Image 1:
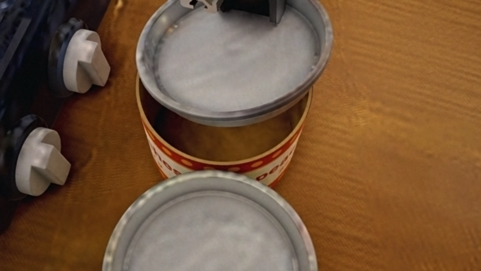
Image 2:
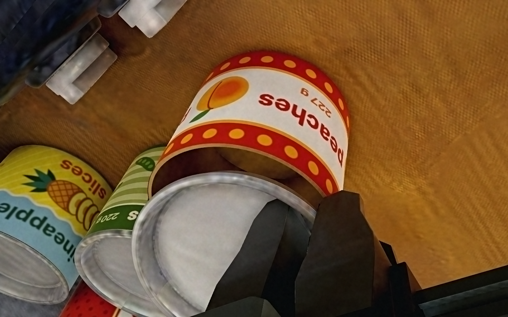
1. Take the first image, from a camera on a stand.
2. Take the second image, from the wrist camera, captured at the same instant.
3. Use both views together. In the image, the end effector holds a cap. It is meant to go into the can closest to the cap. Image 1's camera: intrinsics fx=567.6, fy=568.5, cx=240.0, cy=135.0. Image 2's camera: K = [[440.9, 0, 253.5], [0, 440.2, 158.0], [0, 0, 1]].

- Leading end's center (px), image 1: (236, 58)
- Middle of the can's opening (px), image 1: (224, 82)
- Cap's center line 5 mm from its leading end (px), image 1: (234, 47)
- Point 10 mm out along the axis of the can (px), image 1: (224, 69)
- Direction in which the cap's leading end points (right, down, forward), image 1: [0.13, 0.58, 0.80]
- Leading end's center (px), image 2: (242, 254)
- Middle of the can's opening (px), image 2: (239, 217)
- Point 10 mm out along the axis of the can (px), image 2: (231, 240)
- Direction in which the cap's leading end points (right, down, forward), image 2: [0.23, -0.44, 0.87]
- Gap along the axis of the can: 14 mm
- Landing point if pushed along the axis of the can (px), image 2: (252, 220)
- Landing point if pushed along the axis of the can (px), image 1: (235, 77)
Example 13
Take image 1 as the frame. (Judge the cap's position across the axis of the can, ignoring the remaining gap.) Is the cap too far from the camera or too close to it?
Too far from the camera, by 2 mm.
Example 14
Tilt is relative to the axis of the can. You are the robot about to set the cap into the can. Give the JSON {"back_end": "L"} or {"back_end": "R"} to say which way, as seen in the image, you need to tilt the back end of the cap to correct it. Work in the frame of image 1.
{"back_end": "R"}
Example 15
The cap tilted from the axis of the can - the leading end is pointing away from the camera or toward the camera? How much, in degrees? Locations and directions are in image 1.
Toward, 13.1°
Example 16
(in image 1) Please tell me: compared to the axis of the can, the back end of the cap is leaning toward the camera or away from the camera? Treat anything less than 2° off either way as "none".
Away
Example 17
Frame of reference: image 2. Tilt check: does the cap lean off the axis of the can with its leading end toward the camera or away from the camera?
Away
